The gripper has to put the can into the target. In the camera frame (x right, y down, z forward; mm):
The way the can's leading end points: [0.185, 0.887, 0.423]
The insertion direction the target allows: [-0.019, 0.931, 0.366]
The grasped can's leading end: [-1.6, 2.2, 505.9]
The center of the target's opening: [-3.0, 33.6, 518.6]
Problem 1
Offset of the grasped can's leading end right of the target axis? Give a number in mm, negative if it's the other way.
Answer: 1
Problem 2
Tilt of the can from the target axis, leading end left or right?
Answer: right
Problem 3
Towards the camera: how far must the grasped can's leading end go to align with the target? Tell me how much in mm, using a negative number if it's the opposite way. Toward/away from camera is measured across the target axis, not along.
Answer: 0
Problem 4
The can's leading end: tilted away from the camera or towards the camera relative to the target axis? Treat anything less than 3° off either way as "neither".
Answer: away
